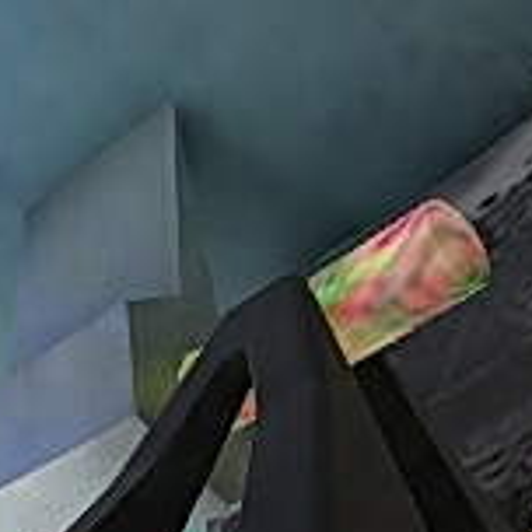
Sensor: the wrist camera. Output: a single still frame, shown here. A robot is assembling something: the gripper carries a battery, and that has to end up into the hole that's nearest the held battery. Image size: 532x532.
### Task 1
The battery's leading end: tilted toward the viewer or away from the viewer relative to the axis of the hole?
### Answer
Away

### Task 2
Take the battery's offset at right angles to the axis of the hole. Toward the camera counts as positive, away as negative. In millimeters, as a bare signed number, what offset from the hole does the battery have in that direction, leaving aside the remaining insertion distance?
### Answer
4.4

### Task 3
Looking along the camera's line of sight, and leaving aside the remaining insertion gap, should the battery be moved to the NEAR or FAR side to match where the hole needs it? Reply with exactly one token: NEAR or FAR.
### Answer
FAR
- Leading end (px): (206, 395)
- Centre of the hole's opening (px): (212, 393)
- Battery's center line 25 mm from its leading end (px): (325, 325)
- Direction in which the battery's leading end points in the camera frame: [-0.73, 0.59, 0.35]
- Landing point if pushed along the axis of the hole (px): (199, 399)
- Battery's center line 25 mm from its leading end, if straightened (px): (330, 322)
